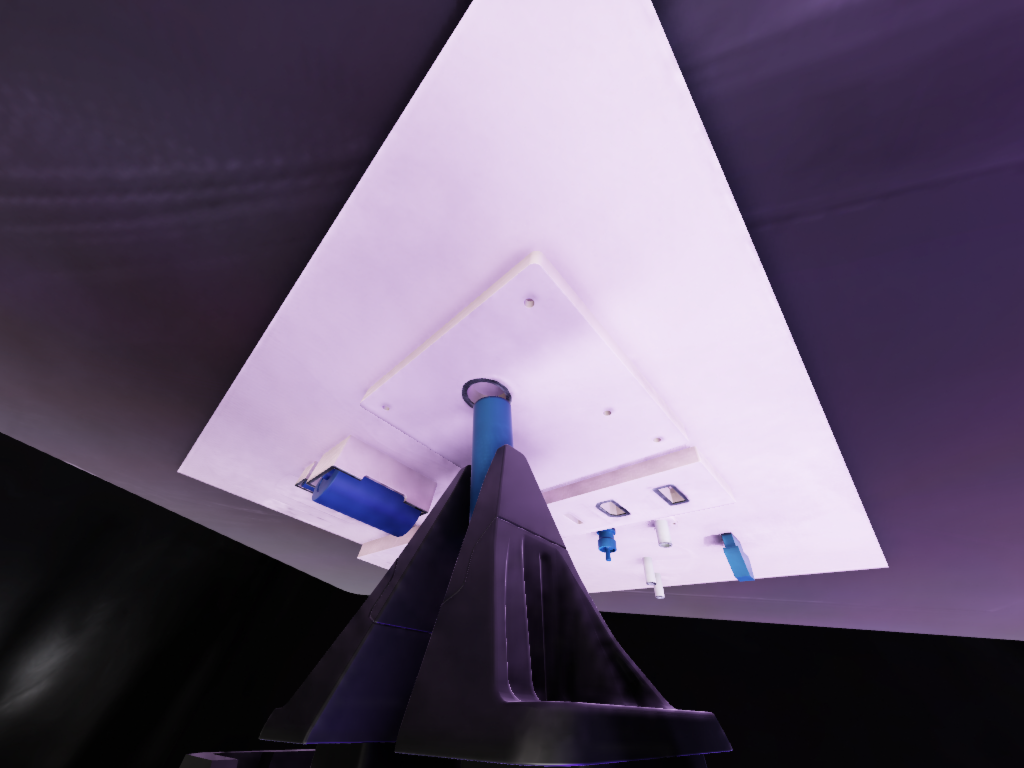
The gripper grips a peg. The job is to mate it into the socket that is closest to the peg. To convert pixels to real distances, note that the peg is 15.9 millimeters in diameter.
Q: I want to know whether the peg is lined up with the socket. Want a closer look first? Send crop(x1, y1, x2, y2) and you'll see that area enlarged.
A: crop(430, 360, 560, 490)
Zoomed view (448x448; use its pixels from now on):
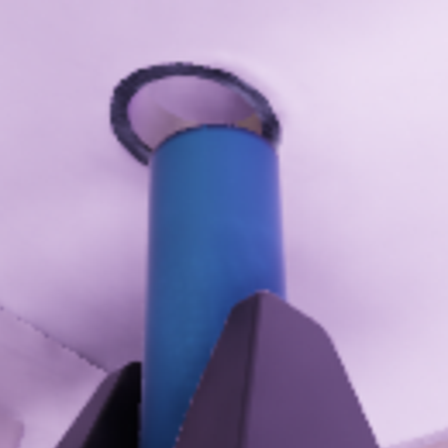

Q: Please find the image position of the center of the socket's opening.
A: (194,125)

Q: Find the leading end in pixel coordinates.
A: (214,162)

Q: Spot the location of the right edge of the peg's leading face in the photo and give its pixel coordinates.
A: (278,167)

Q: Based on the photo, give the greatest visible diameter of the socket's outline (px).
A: 137 px

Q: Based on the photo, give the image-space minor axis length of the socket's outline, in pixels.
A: 91 px

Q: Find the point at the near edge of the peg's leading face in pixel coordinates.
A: (225,120)

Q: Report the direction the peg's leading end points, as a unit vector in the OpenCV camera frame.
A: [-0.05, -0.74, 0.67]

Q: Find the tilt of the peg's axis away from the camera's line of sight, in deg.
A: 52 degrees

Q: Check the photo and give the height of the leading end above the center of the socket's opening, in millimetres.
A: 5.4 mm

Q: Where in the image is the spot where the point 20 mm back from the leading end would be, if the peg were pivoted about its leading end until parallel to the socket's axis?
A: (185,299)

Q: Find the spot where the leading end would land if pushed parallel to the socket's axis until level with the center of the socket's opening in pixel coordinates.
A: (221,130)

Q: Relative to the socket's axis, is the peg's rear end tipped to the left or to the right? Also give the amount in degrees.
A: right, 10 degrees

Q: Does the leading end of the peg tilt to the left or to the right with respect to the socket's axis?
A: left

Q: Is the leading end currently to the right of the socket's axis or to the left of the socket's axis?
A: right

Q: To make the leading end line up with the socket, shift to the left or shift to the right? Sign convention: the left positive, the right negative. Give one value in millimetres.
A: 3.5
